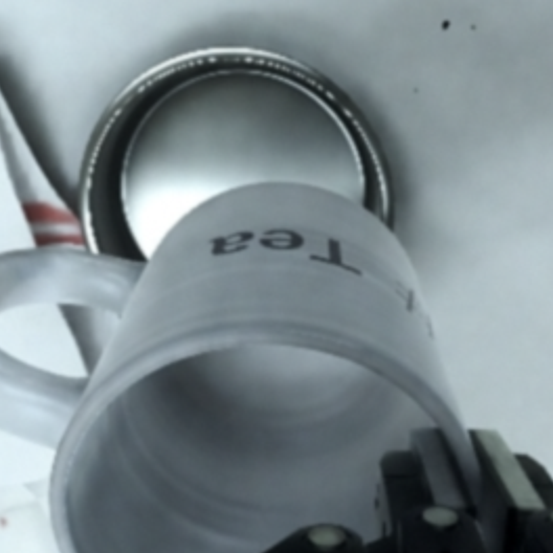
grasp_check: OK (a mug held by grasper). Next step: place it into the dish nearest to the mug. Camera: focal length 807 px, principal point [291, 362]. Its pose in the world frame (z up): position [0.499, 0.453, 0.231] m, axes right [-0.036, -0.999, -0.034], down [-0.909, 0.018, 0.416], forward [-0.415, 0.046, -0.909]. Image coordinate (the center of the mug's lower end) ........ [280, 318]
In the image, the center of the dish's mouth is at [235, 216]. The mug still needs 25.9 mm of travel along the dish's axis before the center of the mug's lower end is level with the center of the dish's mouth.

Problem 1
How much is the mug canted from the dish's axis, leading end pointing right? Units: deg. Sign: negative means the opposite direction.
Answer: -2
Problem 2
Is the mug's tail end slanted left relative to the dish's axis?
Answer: no
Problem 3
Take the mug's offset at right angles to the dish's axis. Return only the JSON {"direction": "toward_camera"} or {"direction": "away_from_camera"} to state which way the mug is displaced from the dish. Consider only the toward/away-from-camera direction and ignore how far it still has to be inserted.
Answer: {"direction": "away_from_camera"}
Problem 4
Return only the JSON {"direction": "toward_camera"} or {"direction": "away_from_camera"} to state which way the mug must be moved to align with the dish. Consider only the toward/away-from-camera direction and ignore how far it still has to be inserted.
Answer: {"direction": "toward_camera"}
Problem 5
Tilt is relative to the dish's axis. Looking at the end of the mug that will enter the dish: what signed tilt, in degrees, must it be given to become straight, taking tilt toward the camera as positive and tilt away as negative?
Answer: -3°
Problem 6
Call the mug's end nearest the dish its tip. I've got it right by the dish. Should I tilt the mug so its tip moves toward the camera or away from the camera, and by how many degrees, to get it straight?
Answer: Tip away from the camera, 3°
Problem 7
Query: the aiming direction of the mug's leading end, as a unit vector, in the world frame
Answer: [0.05, 0.02, -1.00]
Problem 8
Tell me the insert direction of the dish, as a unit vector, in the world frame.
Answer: [0.00, 0.00, -1.00]
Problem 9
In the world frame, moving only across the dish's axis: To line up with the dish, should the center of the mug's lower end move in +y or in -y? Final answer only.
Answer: +y
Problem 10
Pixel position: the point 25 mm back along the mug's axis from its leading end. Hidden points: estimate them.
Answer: [277, 357]
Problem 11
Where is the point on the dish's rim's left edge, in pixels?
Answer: [91, 180]
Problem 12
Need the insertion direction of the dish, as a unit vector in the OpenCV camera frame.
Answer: [0.03, -0.42, 0.91]
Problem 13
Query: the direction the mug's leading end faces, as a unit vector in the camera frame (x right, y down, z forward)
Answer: [0.02, -0.46, 0.89]
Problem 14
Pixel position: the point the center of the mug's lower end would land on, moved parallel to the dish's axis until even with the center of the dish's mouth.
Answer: [283, 288]
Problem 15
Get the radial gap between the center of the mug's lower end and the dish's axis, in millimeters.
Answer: 27.7
